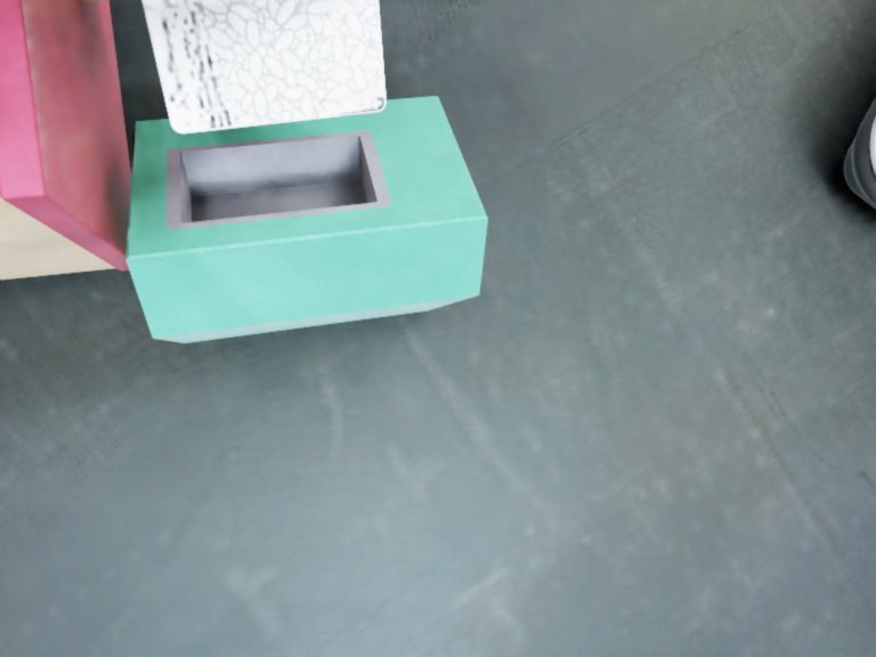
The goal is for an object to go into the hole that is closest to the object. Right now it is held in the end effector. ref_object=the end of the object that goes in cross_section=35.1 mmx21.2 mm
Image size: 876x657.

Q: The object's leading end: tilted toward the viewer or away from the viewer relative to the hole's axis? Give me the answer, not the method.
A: Toward
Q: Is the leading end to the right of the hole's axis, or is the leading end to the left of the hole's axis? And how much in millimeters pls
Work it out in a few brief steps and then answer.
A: Leading end at (279, 111), hole at (276, 176)
Gap along the axis ≈ 16.5 mm
Pushed straight in, it lands at (288, 186)
Its miss has a component of 11.0 px to the right
Scale that way ≈ 5.31 px/mm
Offset = 11.0 / 5.31 = 2.1 mm
Answer: Right, 2.1 mm
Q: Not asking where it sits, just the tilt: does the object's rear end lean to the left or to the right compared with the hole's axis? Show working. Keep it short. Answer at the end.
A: Leading end at (279, 111)
10 mm back along its center line: (270, 50)
If it were straight, that would be at (272, 57)
The difference has a component of 1.7 px to the left
At about 6.09 px/mm, that's 1.7 / 6.09 = 0.3 mm
Its rear end leans asin(0.3 / 10) = 2° that way, so its leading end points to the right
Answer: Left
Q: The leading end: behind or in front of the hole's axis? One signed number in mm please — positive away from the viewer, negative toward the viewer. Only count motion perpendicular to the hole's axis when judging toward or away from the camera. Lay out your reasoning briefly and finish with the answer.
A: Leading end at (279, 111), hole at (276, 176)
Gap along the axis ≈ 16.5 mm
Pushed straight in, it lands at (288, 186)
Its miss has a component of 11.7 px toward the viewer
Scale that way ≈ 3.21 px/mm
Offset = 11.7 / 3.21 = 3.6 mm
Answer: -3.6
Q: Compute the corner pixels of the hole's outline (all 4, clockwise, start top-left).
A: (180, 152), (359, 135), (377, 202), (180, 223)
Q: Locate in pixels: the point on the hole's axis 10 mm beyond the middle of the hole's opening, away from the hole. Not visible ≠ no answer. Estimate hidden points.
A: (270, 131)
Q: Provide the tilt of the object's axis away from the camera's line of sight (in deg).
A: 79°
